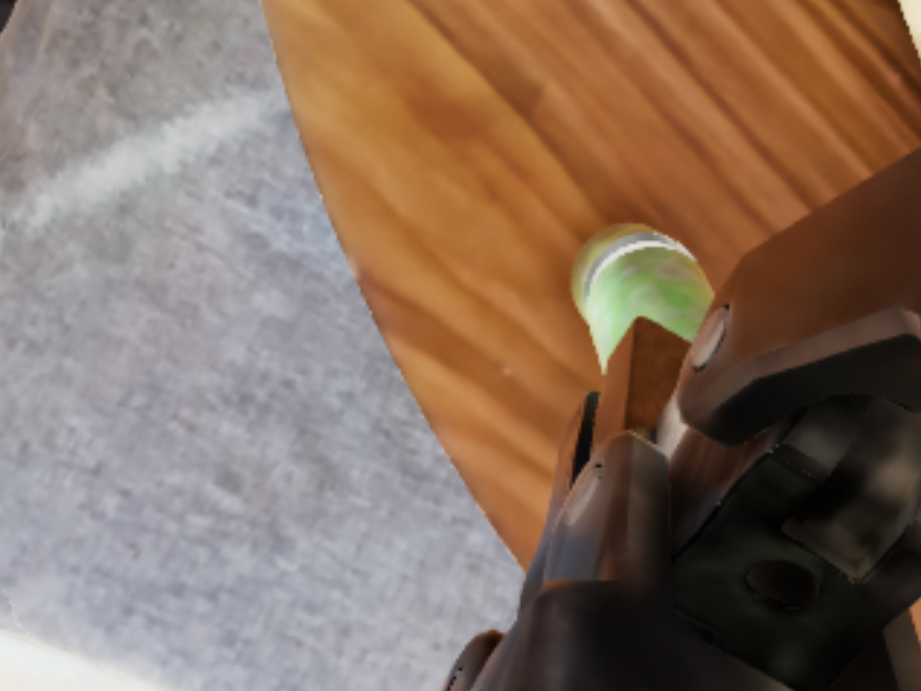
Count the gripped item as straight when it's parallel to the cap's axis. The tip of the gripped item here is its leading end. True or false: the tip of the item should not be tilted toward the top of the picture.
True
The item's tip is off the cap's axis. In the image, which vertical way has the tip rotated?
Up
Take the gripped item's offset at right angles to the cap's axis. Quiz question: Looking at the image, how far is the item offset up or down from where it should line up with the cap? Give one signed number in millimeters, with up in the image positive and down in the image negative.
+1 mm
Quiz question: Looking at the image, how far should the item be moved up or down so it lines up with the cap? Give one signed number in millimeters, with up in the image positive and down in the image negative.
-1 mm
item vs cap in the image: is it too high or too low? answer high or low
high
